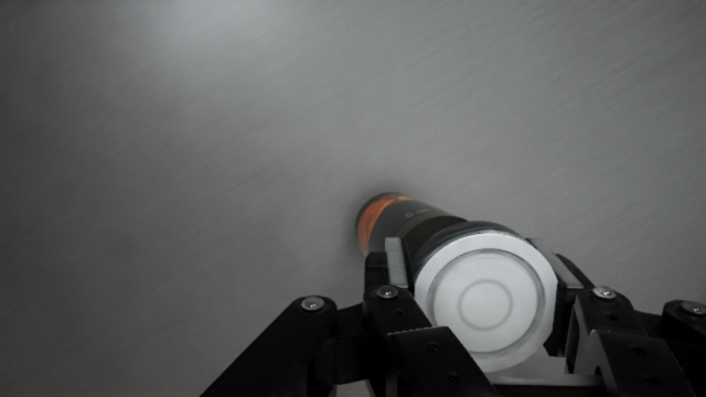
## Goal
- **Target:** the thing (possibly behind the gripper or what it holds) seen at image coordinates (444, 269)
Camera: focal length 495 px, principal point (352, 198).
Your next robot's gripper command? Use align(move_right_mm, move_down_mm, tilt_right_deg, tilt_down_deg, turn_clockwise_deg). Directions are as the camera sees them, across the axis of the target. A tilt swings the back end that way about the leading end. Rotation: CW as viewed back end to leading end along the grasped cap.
align(3.7, 4.7, 9, -6, 0)
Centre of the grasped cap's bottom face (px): (474, 286)
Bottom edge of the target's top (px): (442, 322)
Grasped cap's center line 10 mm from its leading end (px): (482, 301)
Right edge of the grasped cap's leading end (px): (542, 287)
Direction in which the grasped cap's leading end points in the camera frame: [0.00, -0.22, 0.98]
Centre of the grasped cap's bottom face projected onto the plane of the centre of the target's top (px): (434, 257)
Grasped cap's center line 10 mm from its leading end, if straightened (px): (488, 297)
